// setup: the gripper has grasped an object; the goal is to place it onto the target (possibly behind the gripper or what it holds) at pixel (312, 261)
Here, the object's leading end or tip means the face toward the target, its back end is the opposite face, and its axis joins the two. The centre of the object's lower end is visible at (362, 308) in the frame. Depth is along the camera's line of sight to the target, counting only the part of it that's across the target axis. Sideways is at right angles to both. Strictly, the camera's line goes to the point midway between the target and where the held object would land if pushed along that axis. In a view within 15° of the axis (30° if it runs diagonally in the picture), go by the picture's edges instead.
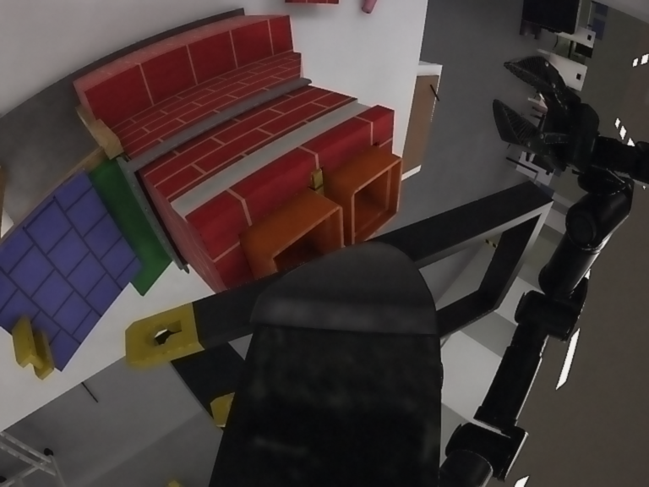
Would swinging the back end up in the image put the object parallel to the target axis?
Yes

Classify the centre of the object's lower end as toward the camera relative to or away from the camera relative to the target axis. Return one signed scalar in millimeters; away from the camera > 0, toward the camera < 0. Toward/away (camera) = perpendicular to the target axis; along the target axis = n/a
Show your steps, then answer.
Leading end at (362, 308), target at (312, 261)
Gap along the axis ≈ 32.9 mm
Pushed straight on, it lands at (304, 265)
Its miss has a component of 4.9 px toward the camera
Scale that way ≈ 1.16 px/mm
Offset = 4.9 / 1.16 = 4.2 mm
Final answer: -4.2

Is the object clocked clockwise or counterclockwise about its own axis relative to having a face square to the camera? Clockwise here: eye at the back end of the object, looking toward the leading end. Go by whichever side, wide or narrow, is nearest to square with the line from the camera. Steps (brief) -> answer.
Across its leading end, its midline runs from (176, 374) to (505, 243)
Square to the camera, that would run from (203, 389) to (514, 213)
So it's rolled about 15° clockwise
Final answer: Clockwise

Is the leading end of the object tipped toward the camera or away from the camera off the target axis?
Away

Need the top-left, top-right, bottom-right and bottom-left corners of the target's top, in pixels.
(266, 259), (343, 201), (345, 263), (285, 316)

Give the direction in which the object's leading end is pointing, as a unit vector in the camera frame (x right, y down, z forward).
[-0.37, -0.65, 0.66]
